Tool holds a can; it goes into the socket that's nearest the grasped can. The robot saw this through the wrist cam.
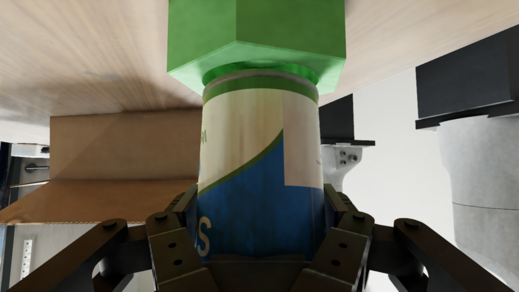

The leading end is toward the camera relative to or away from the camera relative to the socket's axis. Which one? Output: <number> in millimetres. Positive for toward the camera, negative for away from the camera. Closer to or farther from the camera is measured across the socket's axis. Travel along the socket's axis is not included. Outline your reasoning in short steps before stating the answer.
Leading end at (260, 99), socket at (260, 84)
Gap along the axis ≈ 9.0 mm
Pushed straight in, it lands at (260, 84)
Its miss has a component of 0.0 px toward the camera
Scale that way ≈ 0.56 px/mm
Offset = 0.0 / 0.56 = 0.0 mm
So: 0.0

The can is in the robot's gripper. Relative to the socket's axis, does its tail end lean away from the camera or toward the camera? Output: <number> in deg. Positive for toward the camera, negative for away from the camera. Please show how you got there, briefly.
If it were straight, the can would be seen about 75° from end-on
It's seen about 65° from end-on
Its tail end leans 75 - 65 = 10° toward the camera, so its leading end points away from the camera
So: 10

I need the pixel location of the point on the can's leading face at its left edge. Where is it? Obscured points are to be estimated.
(203, 99)

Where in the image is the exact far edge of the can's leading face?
(260, 119)

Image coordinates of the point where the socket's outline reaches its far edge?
(260, 99)

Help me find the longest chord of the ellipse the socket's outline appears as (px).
117 px

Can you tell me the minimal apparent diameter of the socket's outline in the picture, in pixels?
39 px

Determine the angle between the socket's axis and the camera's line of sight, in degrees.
72°

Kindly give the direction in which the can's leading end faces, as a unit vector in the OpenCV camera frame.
[0.00, -0.97, 0.25]

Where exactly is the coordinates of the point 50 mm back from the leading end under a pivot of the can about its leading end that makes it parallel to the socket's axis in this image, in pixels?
(260, 185)

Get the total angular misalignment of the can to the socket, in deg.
10°
